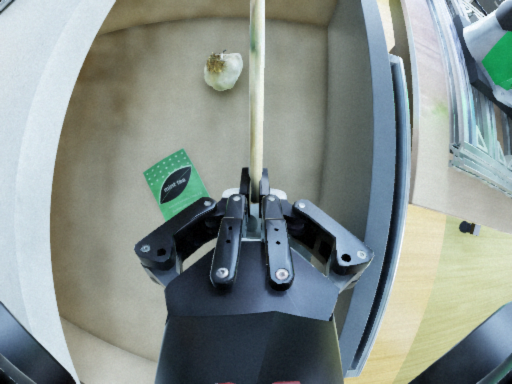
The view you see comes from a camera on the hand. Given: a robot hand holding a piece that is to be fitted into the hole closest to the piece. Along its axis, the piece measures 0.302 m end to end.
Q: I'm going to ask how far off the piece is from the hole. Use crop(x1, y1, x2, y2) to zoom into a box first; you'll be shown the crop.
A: crop(110, 90, 300, 280)
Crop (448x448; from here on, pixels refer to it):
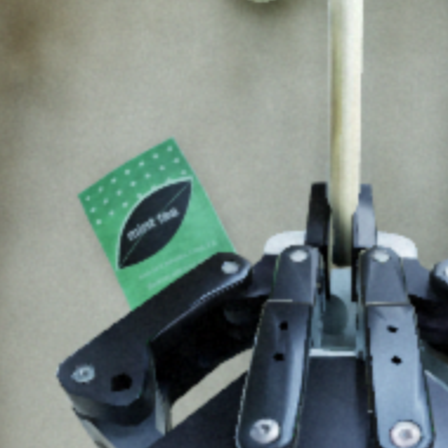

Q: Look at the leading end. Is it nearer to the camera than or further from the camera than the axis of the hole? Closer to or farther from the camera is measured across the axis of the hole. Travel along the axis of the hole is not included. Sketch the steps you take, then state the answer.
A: Leading end at [342, 259], hole at [331, 313]
Gap along the axis ≈ 19.7 mm
Pushed straight in, it lands at [338, 307]
Its miss has a component of 6.3 px further from the camera
Scale that way ≈ 1.61 px/mm
Offset = 6.3 / 1.61 = 3.9 mm
=> further

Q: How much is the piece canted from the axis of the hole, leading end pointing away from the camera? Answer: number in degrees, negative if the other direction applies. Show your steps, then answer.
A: If it were straight, the piece would be seen about 61° from end-on
It's seen about 69° from end-on
Its rear end leans 69 - 61 = 8° further from the camera, so its leading end points nearer to the camera
=> -8

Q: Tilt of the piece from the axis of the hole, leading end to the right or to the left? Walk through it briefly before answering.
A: Leading end at [342, 259]
50 mm back along its center line: [344, 109]
If it were straight, that would be at [354, 112]
The difference has a component of 10.9 px to the left
At about 3.27 px/mm, that's 10.9 / 3.27 = 3.3 mm
Its rear end leans asin(3.3 / 50) = 4° that way, so its leading end points to the right
=> right
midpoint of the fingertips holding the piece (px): [341, 206]
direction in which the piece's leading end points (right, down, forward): [-0.01, 0.95, 0.32]
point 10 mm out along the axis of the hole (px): [333, 289]
